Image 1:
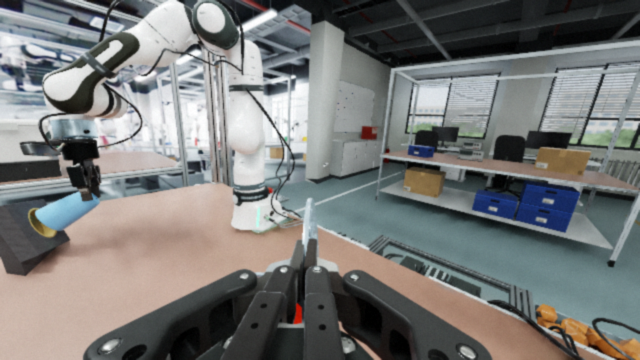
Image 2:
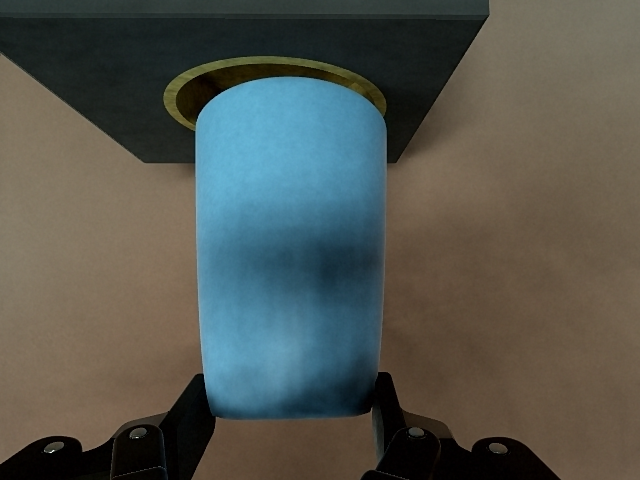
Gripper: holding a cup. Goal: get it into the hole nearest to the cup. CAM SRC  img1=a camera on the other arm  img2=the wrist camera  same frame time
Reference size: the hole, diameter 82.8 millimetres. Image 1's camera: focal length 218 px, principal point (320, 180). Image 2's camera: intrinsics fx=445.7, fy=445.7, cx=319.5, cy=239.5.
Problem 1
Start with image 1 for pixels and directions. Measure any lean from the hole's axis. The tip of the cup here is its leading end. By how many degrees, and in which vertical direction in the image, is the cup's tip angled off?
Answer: 13° down
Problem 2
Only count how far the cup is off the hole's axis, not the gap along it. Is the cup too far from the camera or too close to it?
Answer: Too far from the camera, by 6 mm.
